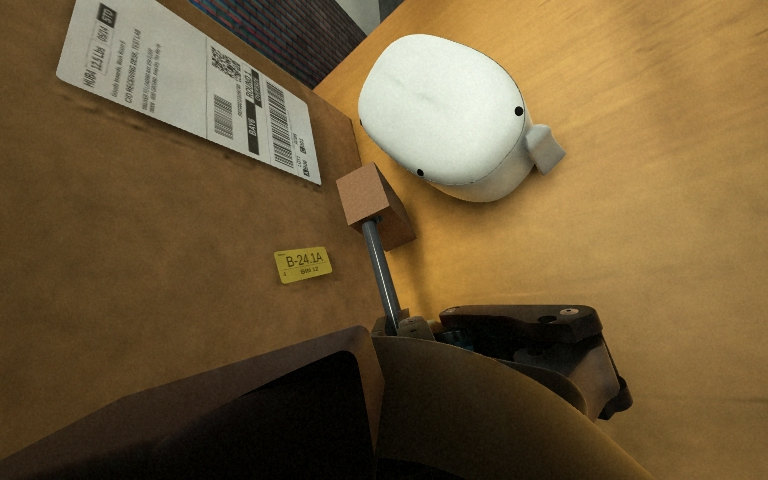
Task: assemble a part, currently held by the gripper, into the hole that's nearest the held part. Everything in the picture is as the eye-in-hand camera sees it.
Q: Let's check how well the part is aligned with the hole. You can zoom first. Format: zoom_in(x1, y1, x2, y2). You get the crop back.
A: zoom_in(310, 200, 410, 300)
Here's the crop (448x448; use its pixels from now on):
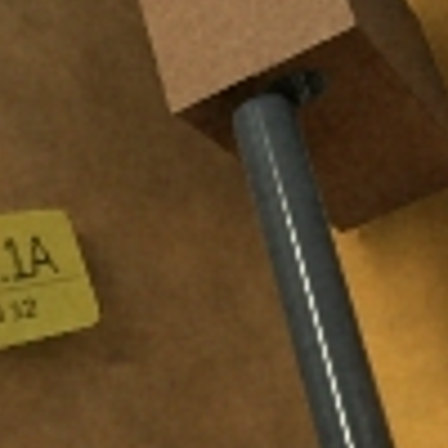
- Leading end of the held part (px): (261, 108)
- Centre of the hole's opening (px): (293, 91)
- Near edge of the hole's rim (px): (288, 74)
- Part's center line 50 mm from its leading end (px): (337, 377)
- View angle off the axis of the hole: 62°
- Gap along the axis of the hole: 3 mm
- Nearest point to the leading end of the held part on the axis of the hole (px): (297, 104)
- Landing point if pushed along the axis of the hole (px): (257, 95)
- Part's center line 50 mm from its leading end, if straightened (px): (347, 381)
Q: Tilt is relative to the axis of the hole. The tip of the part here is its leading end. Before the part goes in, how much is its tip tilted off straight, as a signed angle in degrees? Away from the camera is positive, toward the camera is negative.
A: +4°
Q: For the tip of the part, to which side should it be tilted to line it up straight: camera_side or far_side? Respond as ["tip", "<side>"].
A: ["tip", "camera_side"]
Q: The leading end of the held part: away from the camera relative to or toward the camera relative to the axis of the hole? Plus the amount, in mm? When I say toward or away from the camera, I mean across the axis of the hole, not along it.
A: Toward, 3 mm
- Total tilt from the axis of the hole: 4°
